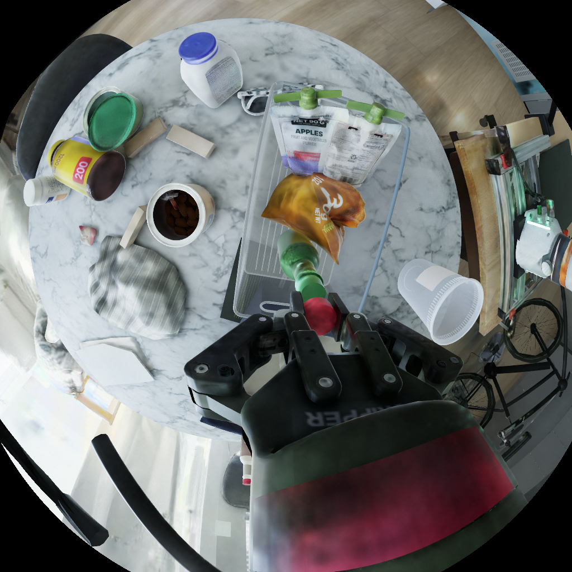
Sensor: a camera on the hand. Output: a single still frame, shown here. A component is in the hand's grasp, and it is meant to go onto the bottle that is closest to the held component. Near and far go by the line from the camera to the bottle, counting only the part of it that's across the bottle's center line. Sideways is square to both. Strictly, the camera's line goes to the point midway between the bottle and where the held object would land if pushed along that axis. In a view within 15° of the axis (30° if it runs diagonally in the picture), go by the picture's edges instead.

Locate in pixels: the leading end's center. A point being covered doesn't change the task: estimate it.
x=316, y=312
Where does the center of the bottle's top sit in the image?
x=313, y=294
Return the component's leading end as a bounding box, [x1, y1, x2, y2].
[299, 297, 332, 326]
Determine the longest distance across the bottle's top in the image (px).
26 px
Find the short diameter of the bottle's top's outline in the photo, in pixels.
22 px
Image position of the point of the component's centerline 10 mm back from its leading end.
x=318, y=319
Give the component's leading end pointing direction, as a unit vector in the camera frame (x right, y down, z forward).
[-0.07, -0.34, 0.94]
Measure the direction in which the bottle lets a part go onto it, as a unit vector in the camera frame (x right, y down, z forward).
[-0.07, -0.41, 0.91]
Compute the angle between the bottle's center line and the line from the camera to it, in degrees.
29°
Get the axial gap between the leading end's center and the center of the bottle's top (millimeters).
27 mm
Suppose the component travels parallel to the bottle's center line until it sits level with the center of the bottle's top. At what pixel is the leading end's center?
x=309, y=295
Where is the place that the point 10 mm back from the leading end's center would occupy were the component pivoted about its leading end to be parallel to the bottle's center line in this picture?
x=318, y=320
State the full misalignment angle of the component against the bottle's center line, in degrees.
5°
